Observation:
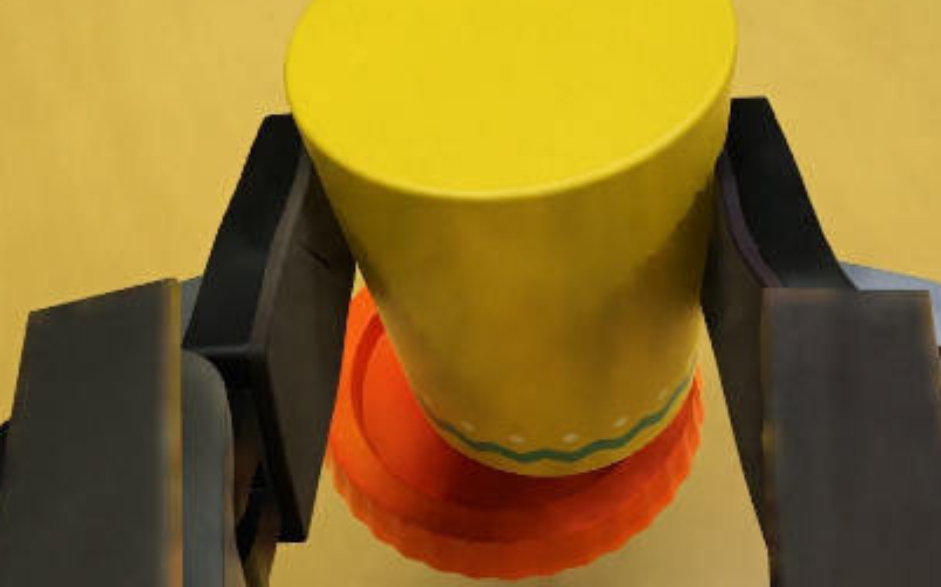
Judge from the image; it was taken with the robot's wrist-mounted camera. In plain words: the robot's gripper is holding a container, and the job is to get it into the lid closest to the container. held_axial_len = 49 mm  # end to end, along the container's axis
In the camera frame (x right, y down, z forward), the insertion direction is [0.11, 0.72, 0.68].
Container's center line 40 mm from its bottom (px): (515, 102)
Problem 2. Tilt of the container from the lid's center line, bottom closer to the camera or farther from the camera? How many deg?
Closer, 1°
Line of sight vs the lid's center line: 35°
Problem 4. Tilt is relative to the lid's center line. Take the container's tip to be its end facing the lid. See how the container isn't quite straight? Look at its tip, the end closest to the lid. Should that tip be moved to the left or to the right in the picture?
Left
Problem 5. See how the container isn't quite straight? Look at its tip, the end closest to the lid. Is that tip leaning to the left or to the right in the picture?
Right
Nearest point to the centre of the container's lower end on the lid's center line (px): (498, 329)
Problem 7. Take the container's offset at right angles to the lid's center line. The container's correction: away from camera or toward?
Away from the camera.
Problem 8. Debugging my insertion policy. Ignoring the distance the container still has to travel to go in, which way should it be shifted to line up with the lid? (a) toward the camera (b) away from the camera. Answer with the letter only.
b
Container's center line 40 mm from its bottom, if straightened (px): (527, 104)
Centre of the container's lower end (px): (551, 348)
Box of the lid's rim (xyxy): [354, 247, 660, 508]
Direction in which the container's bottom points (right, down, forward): [0.14, 0.73, 0.67]
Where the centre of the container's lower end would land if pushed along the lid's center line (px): (554, 385)
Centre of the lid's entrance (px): (504, 365)
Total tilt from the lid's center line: 2°
